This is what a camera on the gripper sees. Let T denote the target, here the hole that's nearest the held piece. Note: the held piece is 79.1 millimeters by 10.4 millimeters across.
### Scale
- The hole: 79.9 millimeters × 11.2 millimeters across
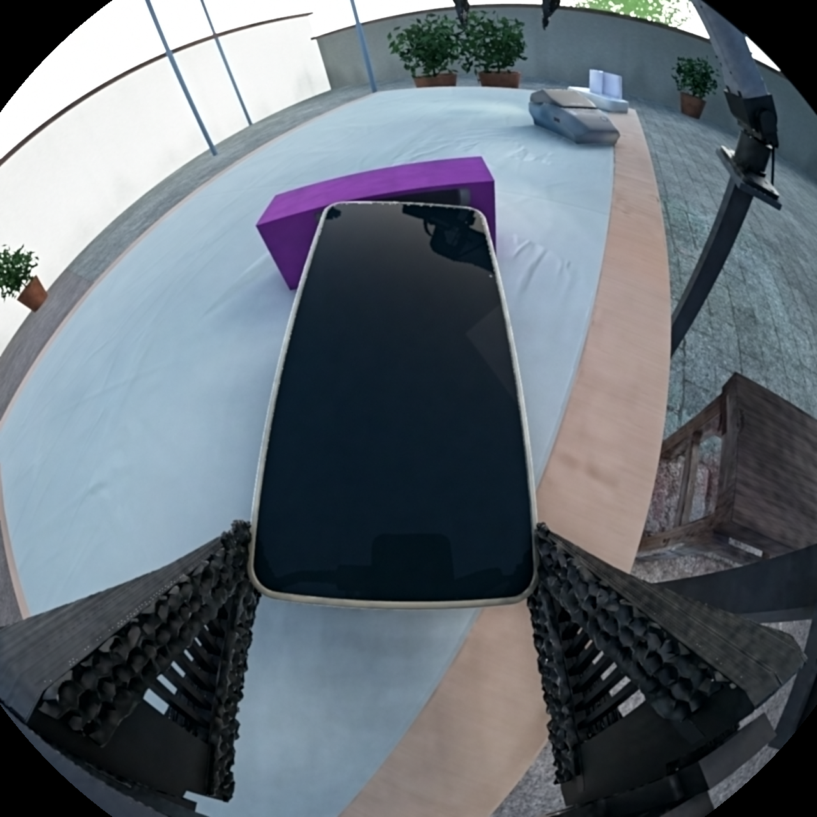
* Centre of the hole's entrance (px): (390, 206)
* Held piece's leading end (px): (404, 209)
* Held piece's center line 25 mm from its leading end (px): (403, 236)
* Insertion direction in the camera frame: [0.00, -0.86, 0.50]
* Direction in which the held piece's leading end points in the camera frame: [0.01, -0.90, 0.44]
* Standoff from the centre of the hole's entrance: 22.1 mm
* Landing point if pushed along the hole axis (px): (405, 192)

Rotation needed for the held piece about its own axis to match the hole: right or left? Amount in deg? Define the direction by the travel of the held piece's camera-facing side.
13° left

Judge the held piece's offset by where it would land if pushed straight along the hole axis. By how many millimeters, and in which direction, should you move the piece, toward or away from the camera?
9.8 mm away from the camera

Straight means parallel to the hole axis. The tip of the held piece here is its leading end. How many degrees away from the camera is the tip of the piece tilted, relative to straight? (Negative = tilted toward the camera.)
-4°
